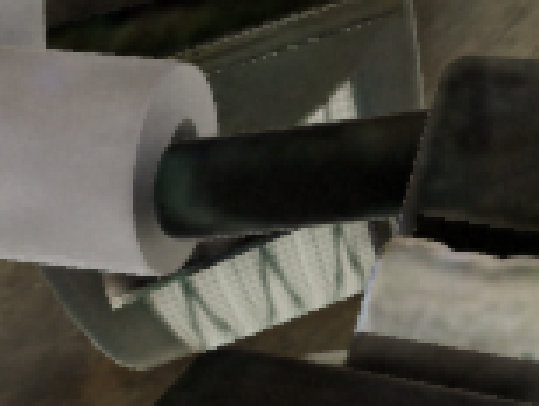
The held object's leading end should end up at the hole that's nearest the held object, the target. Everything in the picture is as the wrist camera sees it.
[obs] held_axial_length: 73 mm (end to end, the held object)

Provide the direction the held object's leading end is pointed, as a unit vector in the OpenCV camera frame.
[-0.98, 0.13, 0.15]

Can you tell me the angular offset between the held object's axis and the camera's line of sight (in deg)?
65

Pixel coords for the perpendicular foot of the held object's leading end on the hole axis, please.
[194, 170]

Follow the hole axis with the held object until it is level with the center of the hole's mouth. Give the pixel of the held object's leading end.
[150, 190]

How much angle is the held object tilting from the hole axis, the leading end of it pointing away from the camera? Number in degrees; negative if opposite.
3

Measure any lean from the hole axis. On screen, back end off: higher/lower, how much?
Higher, 13°

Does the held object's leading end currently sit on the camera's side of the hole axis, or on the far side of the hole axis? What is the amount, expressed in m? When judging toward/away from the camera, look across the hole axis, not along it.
0.009 m to the camera's side

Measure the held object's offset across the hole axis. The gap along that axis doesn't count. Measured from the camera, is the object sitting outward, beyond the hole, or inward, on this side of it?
Inward
